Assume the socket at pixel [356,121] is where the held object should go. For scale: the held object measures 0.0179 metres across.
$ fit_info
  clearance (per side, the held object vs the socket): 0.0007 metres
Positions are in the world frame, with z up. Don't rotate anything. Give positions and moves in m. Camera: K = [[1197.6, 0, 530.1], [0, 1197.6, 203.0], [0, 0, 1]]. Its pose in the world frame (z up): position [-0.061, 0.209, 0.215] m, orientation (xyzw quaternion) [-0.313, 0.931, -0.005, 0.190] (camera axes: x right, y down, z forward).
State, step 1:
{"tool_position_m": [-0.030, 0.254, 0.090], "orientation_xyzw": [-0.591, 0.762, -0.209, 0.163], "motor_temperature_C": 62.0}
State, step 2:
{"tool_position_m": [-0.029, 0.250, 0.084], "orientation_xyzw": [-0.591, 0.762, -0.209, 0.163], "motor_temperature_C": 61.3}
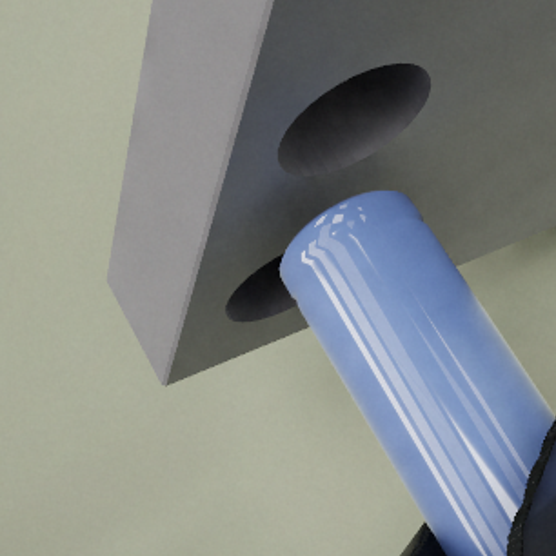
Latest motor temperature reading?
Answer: 61.3 C
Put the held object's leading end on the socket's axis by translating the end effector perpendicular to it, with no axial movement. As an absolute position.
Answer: [-0.032, 0.239, 0.093]
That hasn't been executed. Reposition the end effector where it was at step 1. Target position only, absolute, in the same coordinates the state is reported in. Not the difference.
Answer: [-0.030, 0.254, 0.090]
